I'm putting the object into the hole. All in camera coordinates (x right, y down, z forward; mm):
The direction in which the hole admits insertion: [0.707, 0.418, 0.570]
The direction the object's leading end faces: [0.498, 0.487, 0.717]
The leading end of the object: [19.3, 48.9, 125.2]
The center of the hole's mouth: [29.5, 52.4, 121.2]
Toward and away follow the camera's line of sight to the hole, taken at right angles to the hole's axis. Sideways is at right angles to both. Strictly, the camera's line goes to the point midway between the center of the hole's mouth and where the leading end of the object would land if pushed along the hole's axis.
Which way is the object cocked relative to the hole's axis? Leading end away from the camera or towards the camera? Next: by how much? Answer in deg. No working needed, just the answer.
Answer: Away, 14.6°
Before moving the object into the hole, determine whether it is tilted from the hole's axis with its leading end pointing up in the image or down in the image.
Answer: Down
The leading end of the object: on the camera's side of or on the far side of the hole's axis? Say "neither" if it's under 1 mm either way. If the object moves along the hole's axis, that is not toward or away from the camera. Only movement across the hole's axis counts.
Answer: Far side
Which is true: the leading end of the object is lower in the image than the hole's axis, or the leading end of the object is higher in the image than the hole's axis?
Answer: Higher
